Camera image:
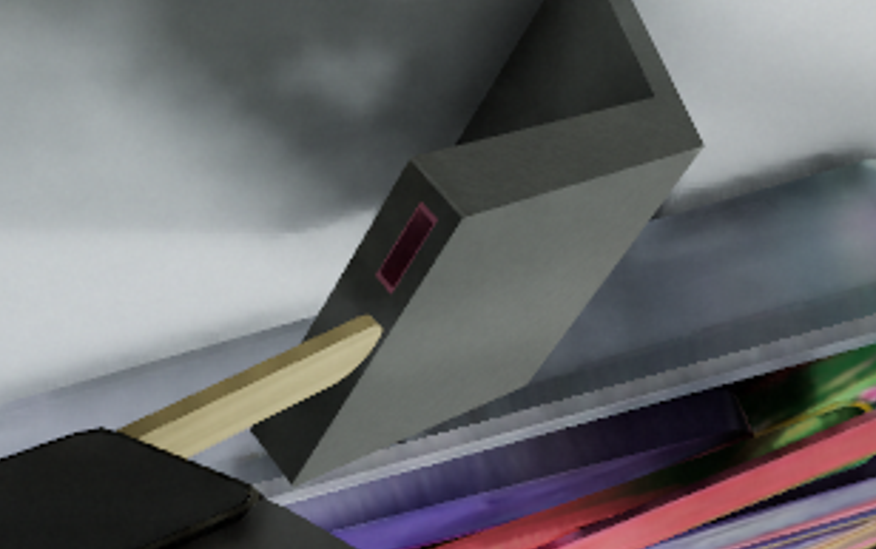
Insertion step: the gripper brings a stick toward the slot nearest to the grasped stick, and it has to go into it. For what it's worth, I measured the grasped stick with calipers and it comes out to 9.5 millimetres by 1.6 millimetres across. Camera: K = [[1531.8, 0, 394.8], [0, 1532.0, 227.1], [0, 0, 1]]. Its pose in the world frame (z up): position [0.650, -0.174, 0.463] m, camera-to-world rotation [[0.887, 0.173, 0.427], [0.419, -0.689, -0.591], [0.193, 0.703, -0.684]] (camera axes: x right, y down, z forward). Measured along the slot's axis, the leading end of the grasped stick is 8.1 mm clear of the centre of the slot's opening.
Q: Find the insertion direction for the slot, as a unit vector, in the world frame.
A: [0.87, 0.00, -0.49]
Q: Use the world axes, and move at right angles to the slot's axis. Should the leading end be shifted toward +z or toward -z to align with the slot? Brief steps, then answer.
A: Move toward the bottom of the picture ≈ -8.1 mm, along [0.43, -0.50, 0.75]
Move away from the viewer ≈ -1.4 mm, along [-0.25, -0.87, -0.43]
z: -8.1 × 0.75 + -1.4 × -0.43 = -5.5 mm
Answer: -z
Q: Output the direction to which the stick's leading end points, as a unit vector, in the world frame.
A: [0.83, 0.00, -0.56]
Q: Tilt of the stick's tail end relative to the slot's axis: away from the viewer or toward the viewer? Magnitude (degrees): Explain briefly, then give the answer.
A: If it were straight, the stick would be seen about 47° from end-on
It's seen about 45° from end-on
Its tail end leans 47 - 45 = 2° toward the viewer, so its leading end points away from the viewer
Answer: toward, 2°
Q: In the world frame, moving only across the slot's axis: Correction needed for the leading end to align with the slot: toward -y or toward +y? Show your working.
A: Move toward the bottom of the picture ≈ -8.1 mm, along [0.43, -0.50, 0.75]
Move away from the viewer ≈ -1.4 mm, along [-0.25, -0.87, -0.43]
y: -8.1 × -0.5 + -1.4 × -0.87 = 5.3 mm
Answer: +y
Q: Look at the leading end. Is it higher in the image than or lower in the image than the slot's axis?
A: lower
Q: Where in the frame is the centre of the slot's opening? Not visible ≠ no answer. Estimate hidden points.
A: x=405, y=248
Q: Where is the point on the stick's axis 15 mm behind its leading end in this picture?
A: x=274, y=386
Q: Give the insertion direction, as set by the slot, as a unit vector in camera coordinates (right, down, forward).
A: [0.68, -0.20, 0.71]
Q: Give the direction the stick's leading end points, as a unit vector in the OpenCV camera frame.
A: [0.62, -0.26, 0.74]
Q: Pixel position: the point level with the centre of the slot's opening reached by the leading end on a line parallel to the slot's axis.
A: x=420, y=321
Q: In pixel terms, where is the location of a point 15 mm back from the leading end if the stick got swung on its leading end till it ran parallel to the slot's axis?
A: x=266, y=376
